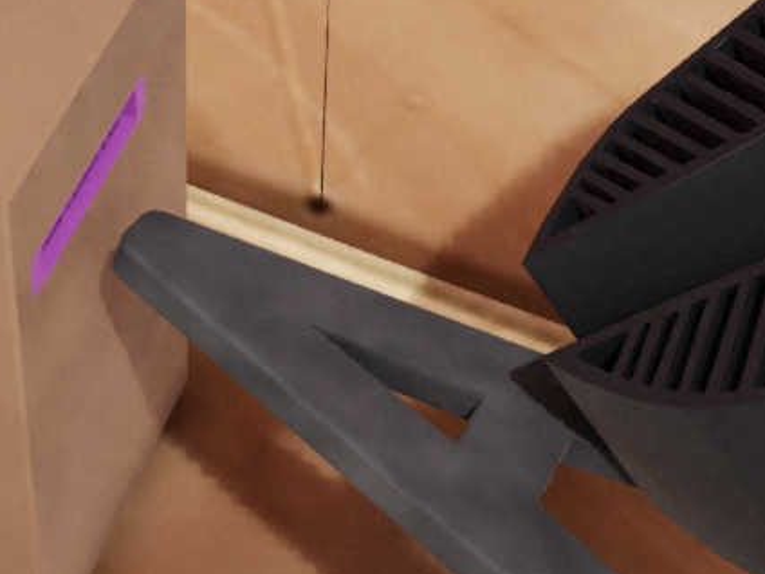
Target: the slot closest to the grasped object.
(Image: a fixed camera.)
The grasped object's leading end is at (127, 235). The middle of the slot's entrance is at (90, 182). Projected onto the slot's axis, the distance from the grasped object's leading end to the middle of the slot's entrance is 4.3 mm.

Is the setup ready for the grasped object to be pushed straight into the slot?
Not yet. Swing the grasped object's rear end 14° up in the image and 4° towards the camera, pivoting on its leading end. Turn it 15° counterclockwise, as seen from its rear end. Move the grasped object 3.9 mm up in the image and 2.6 mm towards the camera. Then push it straight in.

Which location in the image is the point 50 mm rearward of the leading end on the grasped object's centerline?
(582, 501)

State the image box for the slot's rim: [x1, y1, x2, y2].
[39, 87, 136, 283]

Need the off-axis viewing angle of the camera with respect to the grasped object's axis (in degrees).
78°

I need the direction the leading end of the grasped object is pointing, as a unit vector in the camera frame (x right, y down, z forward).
[-0.86, -0.49, 0.17]

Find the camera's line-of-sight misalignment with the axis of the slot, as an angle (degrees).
73°

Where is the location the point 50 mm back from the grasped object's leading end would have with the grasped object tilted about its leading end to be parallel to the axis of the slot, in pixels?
(632, 381)

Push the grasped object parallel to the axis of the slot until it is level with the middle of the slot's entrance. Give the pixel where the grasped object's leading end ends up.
(86, 223)
